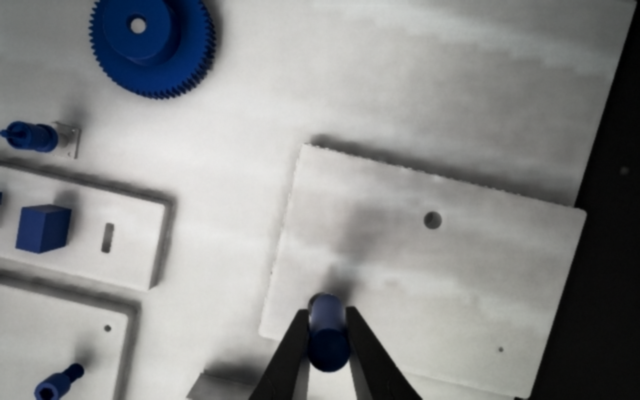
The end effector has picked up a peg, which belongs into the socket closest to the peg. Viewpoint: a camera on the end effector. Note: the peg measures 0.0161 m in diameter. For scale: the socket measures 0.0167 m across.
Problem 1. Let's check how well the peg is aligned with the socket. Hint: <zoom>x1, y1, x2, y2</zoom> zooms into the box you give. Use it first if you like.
<zoom>240, 250, 380, 390</zoom>
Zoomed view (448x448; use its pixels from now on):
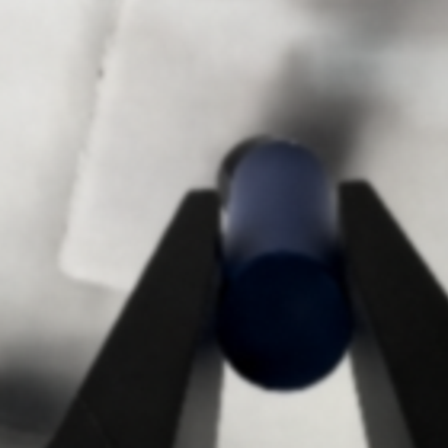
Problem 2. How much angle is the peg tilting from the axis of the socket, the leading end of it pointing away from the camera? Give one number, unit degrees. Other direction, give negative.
7
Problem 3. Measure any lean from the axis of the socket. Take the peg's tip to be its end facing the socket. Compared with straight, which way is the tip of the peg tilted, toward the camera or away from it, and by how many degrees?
Away from the camera, 7°
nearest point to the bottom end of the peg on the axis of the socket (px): (268, 191)
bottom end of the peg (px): (280, 189)
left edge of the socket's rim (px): (217, 184)
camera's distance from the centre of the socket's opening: 17.8 cm
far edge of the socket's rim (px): (268, 234)
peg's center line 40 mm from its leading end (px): (282, 291)
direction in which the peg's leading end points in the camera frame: [0.02, 0.03, 1.00]
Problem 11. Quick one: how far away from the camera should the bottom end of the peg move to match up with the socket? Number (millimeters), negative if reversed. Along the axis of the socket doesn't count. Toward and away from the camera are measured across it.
0.2
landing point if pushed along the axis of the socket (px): (280, 183)
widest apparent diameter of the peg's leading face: 100 px
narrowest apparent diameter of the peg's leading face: 98 px
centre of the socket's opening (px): (268, 184)
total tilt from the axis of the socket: 7°
